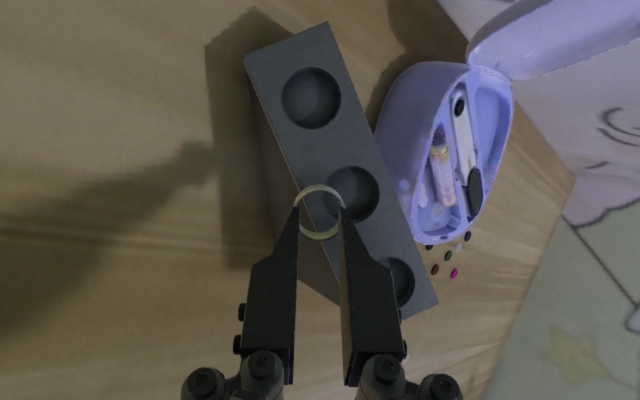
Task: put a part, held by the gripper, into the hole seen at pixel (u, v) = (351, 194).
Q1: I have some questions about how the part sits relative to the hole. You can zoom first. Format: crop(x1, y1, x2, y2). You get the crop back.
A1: crop(200, 100, 410, 310)
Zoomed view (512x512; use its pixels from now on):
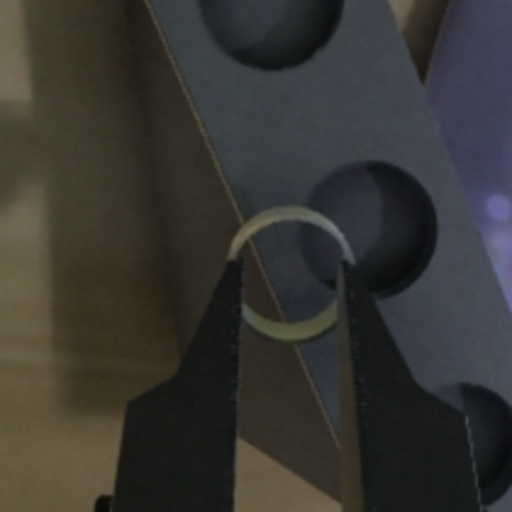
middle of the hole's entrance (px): (368, 231)
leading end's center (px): (289, 267)
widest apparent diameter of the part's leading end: 124 px
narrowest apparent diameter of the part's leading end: 121 px
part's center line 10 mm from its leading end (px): (291, 279)
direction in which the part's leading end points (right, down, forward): [-0.04, -0.14, 0.99]
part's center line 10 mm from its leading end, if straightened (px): (296, 277)
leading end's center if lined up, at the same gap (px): (379, 237)
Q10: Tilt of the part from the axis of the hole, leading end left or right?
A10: right
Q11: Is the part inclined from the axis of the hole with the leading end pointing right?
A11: yes
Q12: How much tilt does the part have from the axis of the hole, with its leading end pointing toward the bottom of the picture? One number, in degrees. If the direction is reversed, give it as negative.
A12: -1
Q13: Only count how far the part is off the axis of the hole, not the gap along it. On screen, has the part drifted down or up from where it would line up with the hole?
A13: Down
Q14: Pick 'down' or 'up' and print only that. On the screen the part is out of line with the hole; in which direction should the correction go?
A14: up
